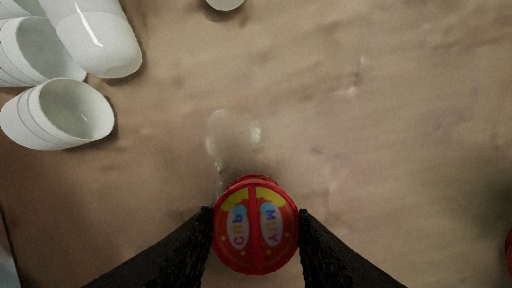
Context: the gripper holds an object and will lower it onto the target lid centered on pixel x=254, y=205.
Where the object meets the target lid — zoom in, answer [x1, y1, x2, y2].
[170, 138, 320, 288]
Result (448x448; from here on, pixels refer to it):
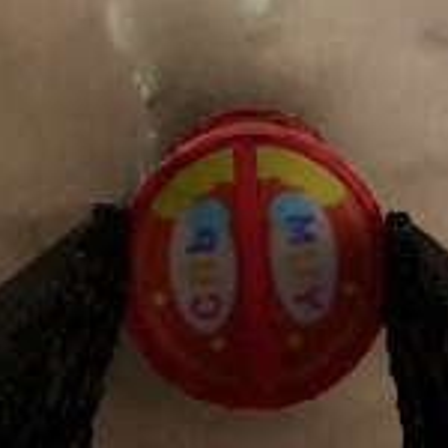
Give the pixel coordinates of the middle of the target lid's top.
(251, 202)
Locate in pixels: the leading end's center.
(254, 255)
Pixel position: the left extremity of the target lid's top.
(156, 201)
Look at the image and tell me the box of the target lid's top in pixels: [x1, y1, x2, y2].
[157, 107, 346, 298]
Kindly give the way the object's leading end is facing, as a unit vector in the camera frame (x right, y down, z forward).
[0.00, 0.04, 1.00]
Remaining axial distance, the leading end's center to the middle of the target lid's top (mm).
38.4 mm
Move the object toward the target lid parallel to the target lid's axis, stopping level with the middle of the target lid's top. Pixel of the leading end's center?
(254, 193)
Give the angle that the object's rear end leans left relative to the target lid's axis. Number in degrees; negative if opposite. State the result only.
0
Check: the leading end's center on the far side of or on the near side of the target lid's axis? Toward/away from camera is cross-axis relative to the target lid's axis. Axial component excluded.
near side
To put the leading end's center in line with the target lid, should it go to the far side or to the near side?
far side
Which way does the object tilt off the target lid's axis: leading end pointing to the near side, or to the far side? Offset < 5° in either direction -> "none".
none
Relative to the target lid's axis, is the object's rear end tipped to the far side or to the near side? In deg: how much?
near side, 1°
